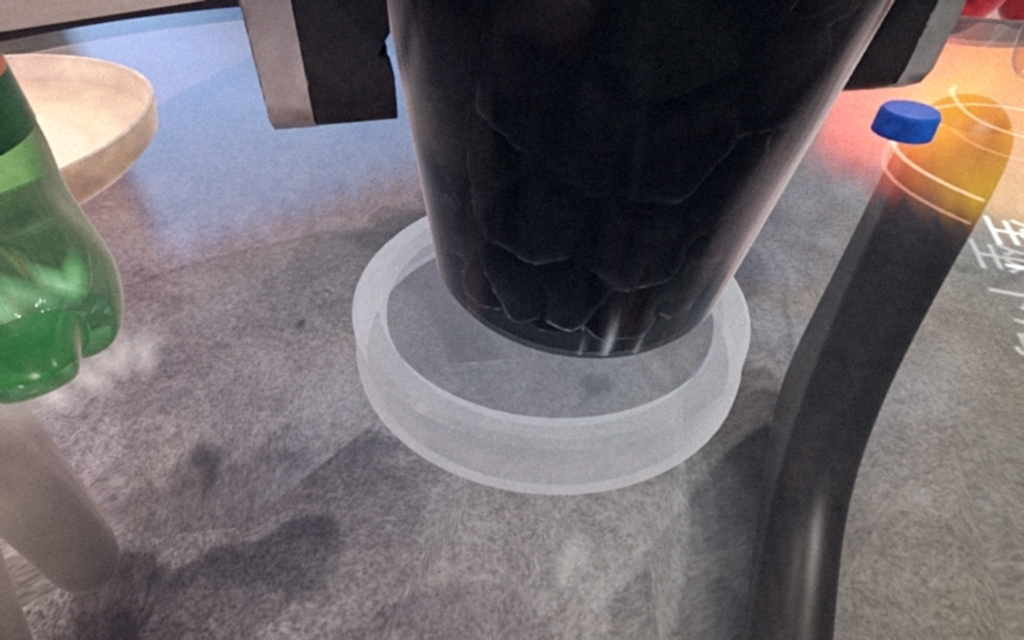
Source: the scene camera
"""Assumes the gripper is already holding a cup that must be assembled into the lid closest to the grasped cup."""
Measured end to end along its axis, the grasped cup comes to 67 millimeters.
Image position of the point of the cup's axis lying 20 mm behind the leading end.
x=593, y=156

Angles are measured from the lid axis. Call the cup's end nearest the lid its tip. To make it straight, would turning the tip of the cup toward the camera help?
Yes

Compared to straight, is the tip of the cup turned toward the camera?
No

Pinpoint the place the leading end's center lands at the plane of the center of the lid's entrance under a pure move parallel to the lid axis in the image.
x=576, y=268

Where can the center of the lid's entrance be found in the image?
x=549, y=285

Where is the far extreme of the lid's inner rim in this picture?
x=559, y=200

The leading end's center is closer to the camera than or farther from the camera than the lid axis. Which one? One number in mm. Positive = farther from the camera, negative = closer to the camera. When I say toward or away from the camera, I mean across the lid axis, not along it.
5.7

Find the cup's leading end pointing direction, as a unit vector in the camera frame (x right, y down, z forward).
[-0.05, 0.70, 0.71]

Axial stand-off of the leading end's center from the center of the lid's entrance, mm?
2.9 mm

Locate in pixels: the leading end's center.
x=577, y=256

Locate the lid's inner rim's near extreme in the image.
x=535, y=417

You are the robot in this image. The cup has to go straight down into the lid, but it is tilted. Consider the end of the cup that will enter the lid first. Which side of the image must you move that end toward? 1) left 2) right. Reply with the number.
2

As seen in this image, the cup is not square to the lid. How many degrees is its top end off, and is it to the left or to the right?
3 degrees, to the right

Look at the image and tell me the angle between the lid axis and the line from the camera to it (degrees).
52
